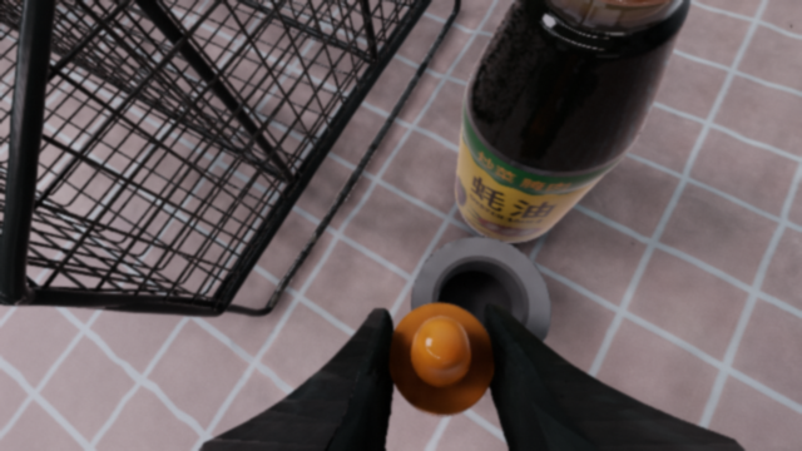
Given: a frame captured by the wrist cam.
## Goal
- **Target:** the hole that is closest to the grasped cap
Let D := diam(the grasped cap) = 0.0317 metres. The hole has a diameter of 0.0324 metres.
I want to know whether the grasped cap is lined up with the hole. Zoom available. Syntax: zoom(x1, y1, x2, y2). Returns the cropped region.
zoom(320, 121, 650, 451)
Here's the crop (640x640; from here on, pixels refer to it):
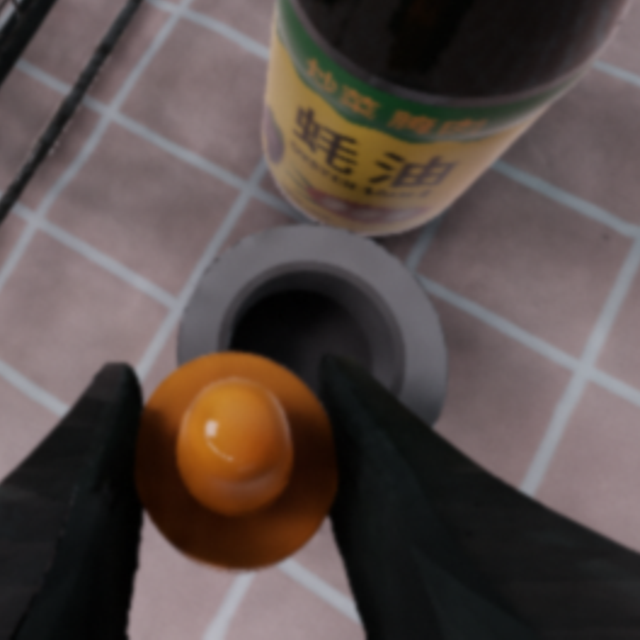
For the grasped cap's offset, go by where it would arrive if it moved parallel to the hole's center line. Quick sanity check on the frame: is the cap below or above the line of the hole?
Below
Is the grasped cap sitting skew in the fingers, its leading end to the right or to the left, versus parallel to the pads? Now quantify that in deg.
right, 1°
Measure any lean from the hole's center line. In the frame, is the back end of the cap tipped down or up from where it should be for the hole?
up
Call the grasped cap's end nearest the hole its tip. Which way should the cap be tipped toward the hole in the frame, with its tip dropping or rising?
rising
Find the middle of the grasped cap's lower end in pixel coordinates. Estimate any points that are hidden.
(232, 466)
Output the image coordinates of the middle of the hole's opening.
(310, 351)
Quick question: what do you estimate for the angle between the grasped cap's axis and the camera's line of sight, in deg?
5°
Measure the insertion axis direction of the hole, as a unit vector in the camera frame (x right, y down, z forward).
[0.10, 0.29, 0.95]
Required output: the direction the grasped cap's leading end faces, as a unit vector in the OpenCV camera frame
[0.09, 0.44, 0.89]
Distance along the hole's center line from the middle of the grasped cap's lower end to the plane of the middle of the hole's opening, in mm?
Unclear from nearly end-on: roughly 12 to 27 mm. A look from the side would settle it.
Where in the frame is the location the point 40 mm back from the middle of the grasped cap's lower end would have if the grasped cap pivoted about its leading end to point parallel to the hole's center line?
(233, 493)
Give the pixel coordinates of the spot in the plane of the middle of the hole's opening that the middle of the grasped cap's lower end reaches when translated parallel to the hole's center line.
(232, 461)
